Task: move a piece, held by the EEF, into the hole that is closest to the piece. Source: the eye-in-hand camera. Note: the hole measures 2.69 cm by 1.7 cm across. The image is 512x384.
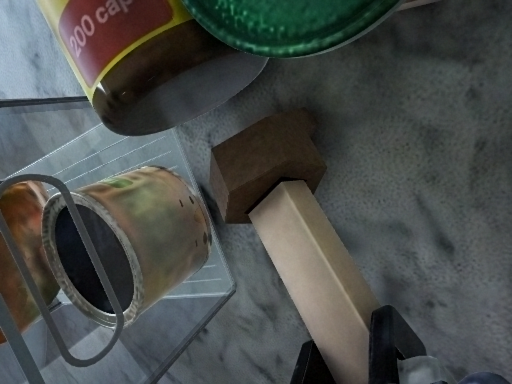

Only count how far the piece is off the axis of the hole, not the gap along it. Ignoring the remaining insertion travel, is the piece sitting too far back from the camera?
No.
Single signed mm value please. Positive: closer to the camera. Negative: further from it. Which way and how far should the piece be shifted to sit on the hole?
-4.0
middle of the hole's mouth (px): [275, 196]
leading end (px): [275, 197]
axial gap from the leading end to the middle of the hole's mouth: 2.0 mm
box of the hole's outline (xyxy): [243, 176, 307, 214]
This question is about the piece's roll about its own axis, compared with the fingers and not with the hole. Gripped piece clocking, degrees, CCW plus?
+12°
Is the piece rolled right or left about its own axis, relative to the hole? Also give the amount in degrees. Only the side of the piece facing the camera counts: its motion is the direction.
left, 3°
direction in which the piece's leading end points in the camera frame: [-0.45, -0.82, 0.36]
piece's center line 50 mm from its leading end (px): [338, 308]
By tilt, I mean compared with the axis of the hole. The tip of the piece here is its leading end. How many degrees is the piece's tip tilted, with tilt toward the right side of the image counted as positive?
-4°
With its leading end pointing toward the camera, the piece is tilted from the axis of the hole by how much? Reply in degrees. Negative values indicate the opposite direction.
7
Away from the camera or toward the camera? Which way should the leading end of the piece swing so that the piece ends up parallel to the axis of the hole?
away
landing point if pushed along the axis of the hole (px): [273, 193]
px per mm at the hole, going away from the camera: 1.0
